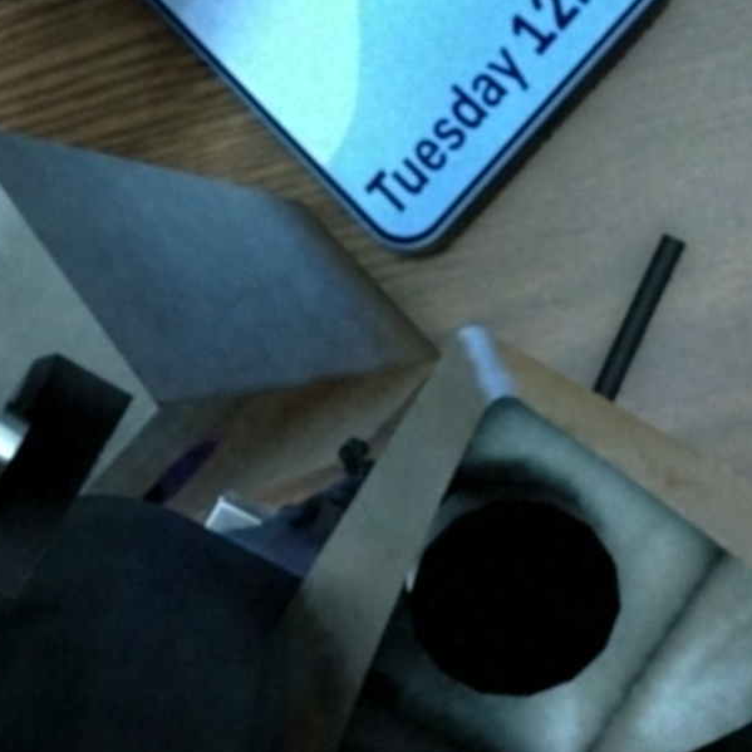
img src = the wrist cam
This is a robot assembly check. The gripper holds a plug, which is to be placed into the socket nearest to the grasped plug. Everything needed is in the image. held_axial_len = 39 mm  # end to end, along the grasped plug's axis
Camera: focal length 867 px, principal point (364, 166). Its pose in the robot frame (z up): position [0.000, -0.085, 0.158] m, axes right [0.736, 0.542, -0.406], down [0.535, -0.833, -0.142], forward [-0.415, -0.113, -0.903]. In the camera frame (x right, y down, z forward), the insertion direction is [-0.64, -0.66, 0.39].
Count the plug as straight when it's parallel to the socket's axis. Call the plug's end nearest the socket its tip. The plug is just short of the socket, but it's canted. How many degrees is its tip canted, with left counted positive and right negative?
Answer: +26°

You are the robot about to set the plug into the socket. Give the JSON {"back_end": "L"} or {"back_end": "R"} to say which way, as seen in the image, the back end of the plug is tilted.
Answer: {"back_end": "R"}

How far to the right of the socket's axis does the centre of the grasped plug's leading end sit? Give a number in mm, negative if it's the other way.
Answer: +0.4

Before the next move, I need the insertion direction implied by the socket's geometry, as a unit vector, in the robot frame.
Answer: [-0.99, 0.16, 0.00]

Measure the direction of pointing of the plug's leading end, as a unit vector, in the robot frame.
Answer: [-0.84, -0.04, 0.53]

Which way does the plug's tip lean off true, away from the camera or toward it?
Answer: Toward

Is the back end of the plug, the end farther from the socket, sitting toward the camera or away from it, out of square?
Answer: Away from it
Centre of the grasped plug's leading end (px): (206, 517)
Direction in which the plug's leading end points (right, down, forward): [-0.86, -0.49, -0.13]
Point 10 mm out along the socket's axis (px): (224, 548)
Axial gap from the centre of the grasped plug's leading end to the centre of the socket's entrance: 6.0 mm
